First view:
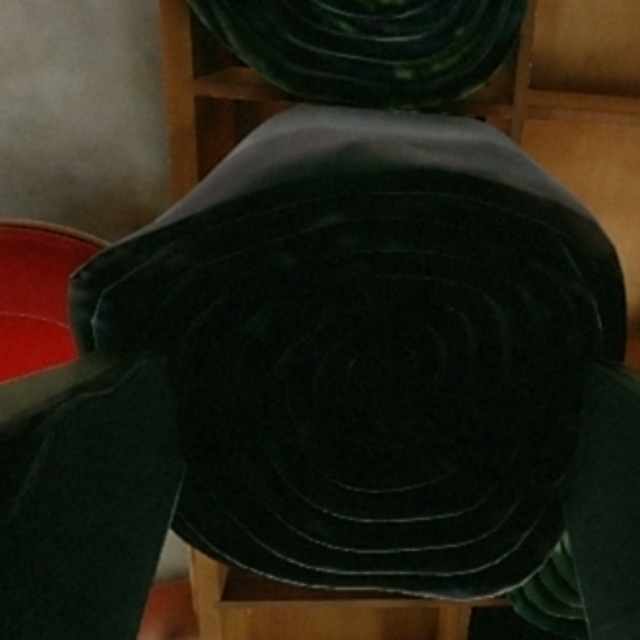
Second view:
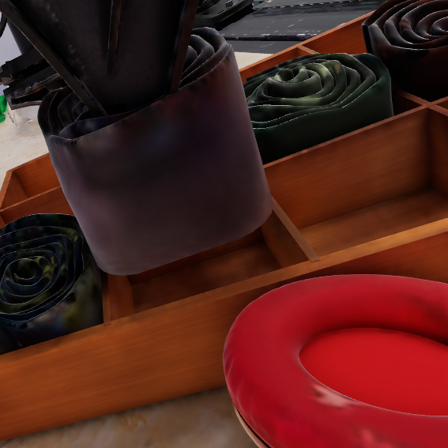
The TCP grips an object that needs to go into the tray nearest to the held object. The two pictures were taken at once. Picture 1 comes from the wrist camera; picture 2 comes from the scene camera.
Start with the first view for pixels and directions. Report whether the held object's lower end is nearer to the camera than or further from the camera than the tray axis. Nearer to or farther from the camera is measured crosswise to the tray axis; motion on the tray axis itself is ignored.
nearer
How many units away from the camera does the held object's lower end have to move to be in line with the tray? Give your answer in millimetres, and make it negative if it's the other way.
2
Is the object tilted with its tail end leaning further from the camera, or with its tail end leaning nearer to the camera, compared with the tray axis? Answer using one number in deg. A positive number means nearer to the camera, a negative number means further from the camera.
1
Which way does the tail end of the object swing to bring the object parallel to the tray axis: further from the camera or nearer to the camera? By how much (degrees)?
further, 1°
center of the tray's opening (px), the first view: (353, 255)
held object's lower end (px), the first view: (381, 266)
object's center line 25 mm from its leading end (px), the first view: (381, 303)
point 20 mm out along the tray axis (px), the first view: (348, 282)
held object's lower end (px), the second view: (173, 215)
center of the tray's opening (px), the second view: (185, 240)
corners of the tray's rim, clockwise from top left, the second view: (103, 227), (247, 174), (309, 260), (110, 321)
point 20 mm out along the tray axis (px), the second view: (173, 206)
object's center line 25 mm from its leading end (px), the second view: (155, 171)
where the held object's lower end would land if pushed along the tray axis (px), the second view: (180, 233)
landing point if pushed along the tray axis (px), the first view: (382, 252)
